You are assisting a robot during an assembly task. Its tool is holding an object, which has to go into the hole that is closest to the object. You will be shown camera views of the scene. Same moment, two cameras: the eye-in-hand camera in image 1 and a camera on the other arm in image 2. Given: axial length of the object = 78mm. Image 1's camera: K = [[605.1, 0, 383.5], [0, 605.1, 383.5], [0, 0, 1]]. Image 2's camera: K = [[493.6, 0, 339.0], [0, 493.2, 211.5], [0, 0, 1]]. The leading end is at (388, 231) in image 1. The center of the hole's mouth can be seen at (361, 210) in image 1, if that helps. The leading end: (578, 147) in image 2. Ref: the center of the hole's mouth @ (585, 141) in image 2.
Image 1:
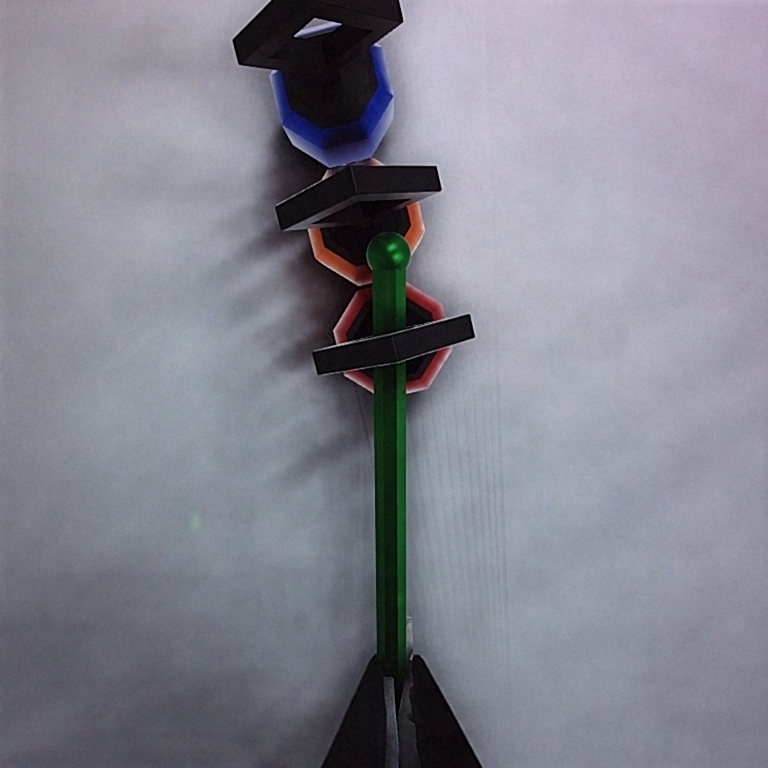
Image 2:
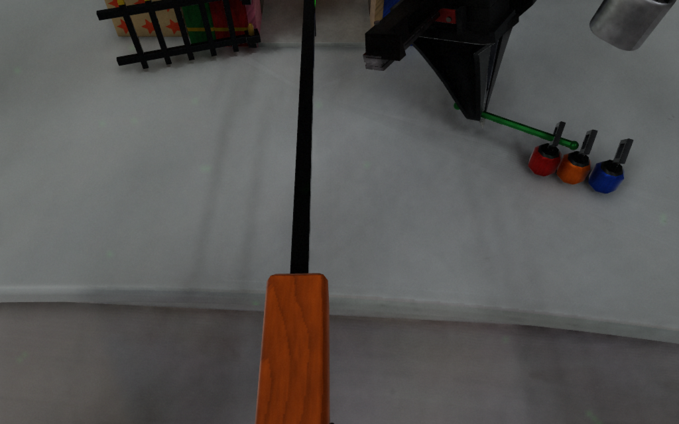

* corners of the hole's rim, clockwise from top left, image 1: (310, 223), (358, 200), (411, 198), (363, 219)
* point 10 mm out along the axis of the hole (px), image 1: (381, 296)
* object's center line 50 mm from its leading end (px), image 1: (391, 612)
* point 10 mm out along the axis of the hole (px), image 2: (567, 137)
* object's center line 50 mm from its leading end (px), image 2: (495, 118)
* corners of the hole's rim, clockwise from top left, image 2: (586, 135), (589, 134), (584, 148), (581, 149)
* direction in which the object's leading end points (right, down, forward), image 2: [0.82, 0.40, -0.41]
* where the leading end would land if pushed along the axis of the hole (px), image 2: (583, 148)
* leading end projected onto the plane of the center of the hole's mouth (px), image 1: (383, 209)
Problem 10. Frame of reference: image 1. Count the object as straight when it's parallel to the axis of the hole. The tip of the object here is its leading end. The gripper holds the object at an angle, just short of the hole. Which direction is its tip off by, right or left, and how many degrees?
Right, 13 degrees
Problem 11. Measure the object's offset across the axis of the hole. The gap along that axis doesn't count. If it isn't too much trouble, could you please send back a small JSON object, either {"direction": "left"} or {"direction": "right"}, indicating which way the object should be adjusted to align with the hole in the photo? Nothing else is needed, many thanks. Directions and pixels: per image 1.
{"direction": "left"}
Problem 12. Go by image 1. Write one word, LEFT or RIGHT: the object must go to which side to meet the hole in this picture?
LEFT
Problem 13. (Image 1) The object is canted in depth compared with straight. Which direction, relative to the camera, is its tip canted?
Toward the camera
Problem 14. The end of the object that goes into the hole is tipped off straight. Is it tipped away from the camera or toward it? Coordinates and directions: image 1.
toward
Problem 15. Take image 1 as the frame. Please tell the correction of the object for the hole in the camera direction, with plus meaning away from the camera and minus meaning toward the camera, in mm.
-2.8 mm
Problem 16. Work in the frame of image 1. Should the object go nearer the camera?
Yes
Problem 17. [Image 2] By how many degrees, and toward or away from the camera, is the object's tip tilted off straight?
13 degrees, toward the camera.
